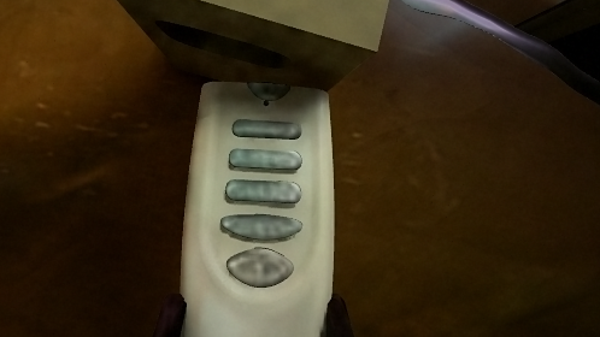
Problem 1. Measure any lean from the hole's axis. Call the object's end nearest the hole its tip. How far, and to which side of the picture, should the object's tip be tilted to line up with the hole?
11° to the right

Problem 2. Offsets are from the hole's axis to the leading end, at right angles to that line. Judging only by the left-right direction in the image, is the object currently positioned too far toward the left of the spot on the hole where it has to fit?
No

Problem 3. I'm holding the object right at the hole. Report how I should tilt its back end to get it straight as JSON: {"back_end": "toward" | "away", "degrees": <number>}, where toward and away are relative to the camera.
{"back_end": "away", "degrees": 12}
